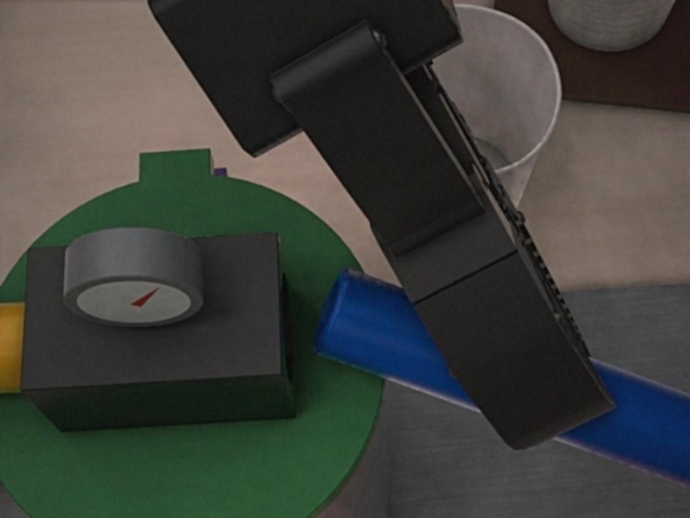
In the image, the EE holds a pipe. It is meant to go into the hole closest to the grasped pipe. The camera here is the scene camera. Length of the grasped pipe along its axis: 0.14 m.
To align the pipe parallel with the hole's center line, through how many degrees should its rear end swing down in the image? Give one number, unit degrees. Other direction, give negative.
-23.5

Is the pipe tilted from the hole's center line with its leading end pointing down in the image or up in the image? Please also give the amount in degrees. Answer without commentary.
23.5 degrees up

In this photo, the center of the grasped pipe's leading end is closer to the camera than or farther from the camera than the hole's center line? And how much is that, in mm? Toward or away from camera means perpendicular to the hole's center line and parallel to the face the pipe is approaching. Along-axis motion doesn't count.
Hard to tell from this view: somewhere between 8 mm closer and 5 mm farther. A closer look or another angle would help.

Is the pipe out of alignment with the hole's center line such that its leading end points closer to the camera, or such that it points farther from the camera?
closer
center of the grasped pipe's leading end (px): (327, 308)
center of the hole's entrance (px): (287, 328)
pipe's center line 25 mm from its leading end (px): (416, 341)
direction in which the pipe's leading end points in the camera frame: [-0.93, -0.35, -0.13]
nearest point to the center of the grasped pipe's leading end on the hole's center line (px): (329, 325)
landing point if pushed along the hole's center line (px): (285, 311)
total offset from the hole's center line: 4 mm
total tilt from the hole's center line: 26.2 degrees
